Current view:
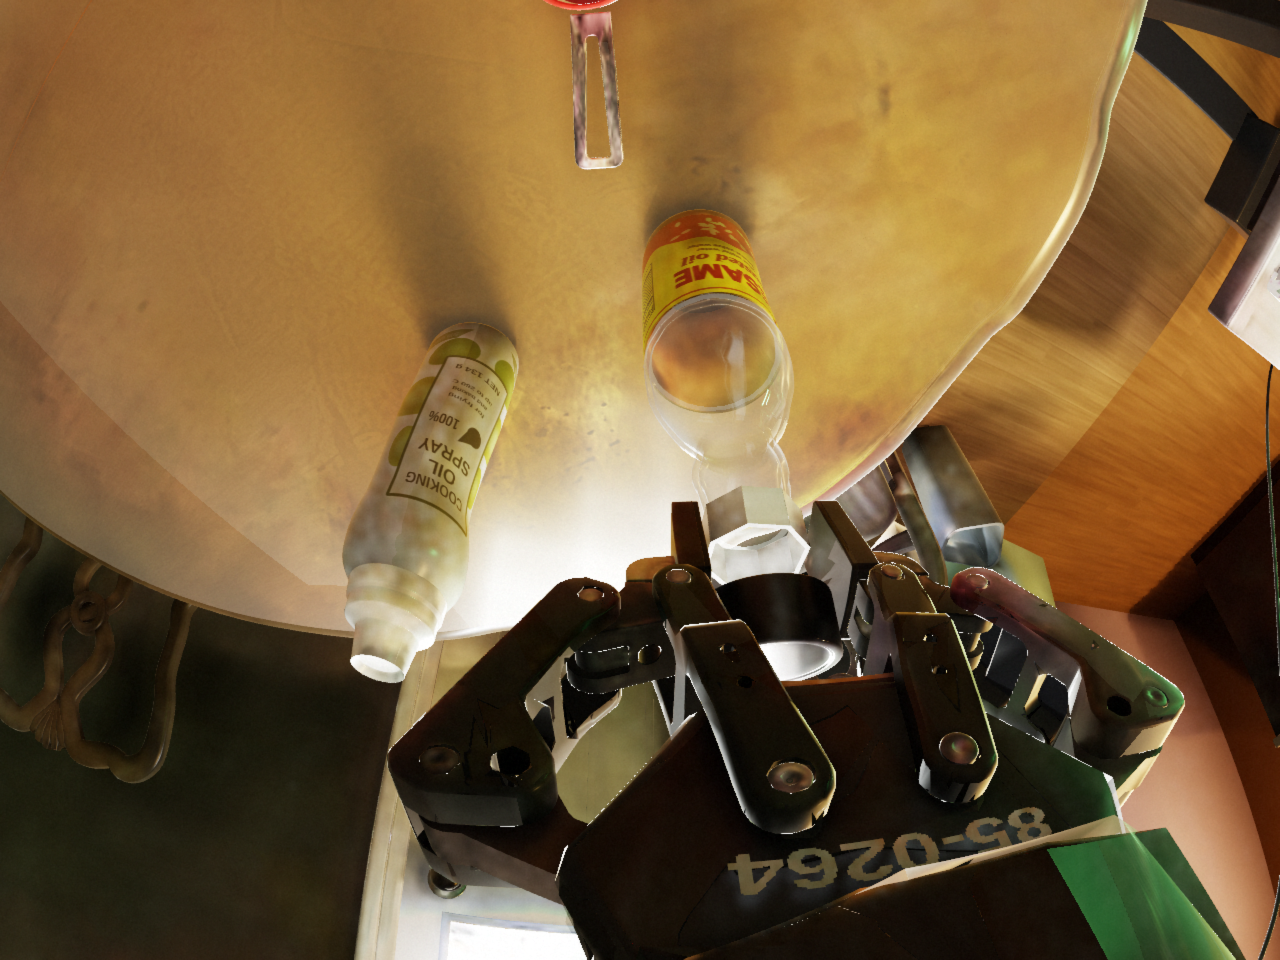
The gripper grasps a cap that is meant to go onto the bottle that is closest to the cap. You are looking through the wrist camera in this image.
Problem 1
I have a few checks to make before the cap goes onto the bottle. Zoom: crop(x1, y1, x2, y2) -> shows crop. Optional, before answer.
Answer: crop(640, 420, 900, 680)
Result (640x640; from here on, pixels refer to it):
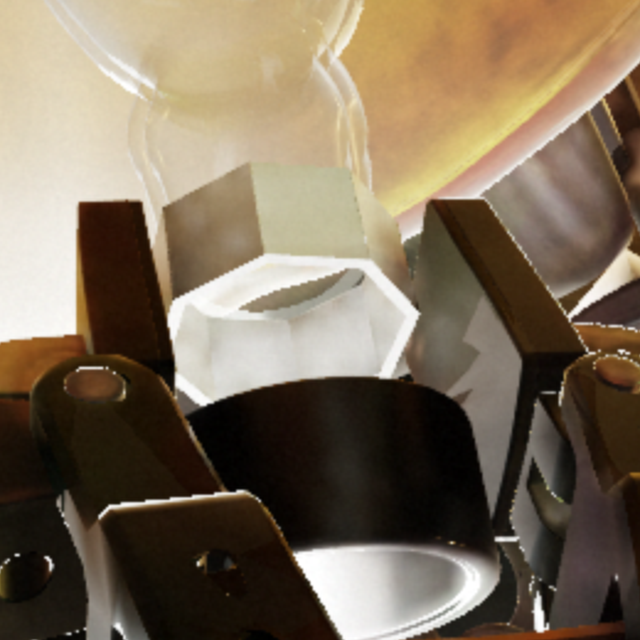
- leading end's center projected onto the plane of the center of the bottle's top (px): [283, 321]
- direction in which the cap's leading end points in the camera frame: [-0.02, -0.80, 0.59]
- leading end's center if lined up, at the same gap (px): [307, 470]
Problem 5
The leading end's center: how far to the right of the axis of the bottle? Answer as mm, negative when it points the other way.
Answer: -0.1
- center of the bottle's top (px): [287, 340]
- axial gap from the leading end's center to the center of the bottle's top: 17.4 mm
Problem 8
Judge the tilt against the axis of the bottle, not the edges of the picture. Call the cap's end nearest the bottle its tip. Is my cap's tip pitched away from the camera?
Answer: No.
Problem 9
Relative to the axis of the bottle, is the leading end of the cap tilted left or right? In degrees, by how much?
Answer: right, 1°
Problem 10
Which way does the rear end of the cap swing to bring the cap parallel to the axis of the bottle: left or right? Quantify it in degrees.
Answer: right, 1°
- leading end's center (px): [304, 451]
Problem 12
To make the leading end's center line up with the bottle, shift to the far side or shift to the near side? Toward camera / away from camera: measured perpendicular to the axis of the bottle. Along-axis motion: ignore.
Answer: far side
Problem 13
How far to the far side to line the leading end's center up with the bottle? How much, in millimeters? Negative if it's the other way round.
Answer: 3.5
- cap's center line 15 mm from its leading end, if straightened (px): [322, 578]
